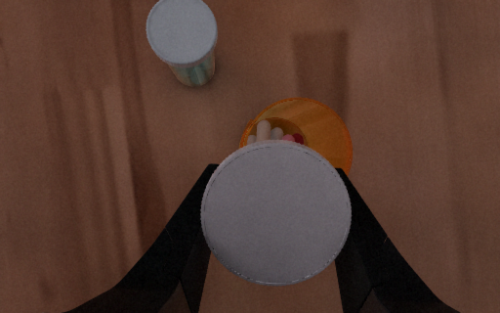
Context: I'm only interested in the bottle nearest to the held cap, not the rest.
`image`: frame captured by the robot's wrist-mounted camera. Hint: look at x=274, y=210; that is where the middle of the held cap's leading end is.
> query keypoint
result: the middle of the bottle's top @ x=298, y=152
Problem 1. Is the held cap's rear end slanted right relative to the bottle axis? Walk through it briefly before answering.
Leading end at x=274, y=210
10 mm back along its center line: x=276, y=222
If it were straight, that would be at x=279, y=216
The difference has a component of 3.4 px left
At about 3.39 px/mm, that's 3.4 / 3.39 = 1.0 mm
Its rear end leans asin(1.0 / 10) = 6° that way, so its leading end points right
Answer: no
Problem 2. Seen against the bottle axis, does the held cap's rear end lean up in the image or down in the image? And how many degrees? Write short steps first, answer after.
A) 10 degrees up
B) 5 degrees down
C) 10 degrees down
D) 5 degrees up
Leading end at x=274, y=210
10 mm back along its center line: x=276, y=222
If it were straight, that would be at x=279, y=216
The difference has a component of 6.0 px down in the image
At about 3.42 px/mm, that's 6.0 / 3.42 = 1.8 mm
Its rear end leans asin(1.8 / 10) = 10° that way, so its leading end points up in the image
Answer: C
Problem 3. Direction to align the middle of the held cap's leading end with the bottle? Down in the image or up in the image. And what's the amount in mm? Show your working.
Leading end at x=274, y=210, bottle at x=298, y=152
Gap along the axis ≈ 19.6 mm
Pushed straight on, it lands at x=267, y=202
Its miss has a component of 49.0 px down in the image
Scale that way ≈ 2.69 px/mm
Offset = 49.0 / 2.69 = 18.2 mm
Answer: 18.2 mm up
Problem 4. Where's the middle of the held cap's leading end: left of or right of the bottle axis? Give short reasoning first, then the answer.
Leading end at x=274, y=210, bottle at x=298, y=152
Gap along the axis ≈ 19.6 mm
Pushed straight on, it lands at x=267, y=202
Its miss has a component of 31.2 px left
Scale that way ≈ 2.67 px/mm
Offset = 31.2 / 2.67 = 11.7 mm
Answer: left
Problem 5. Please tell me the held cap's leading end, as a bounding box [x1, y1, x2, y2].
[203, 139, 347, 277]
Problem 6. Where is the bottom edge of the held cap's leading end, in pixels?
x=274, y=277
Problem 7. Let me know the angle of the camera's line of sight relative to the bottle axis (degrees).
12
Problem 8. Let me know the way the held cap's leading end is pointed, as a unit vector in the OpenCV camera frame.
[0.03, -0.19, 0.98]
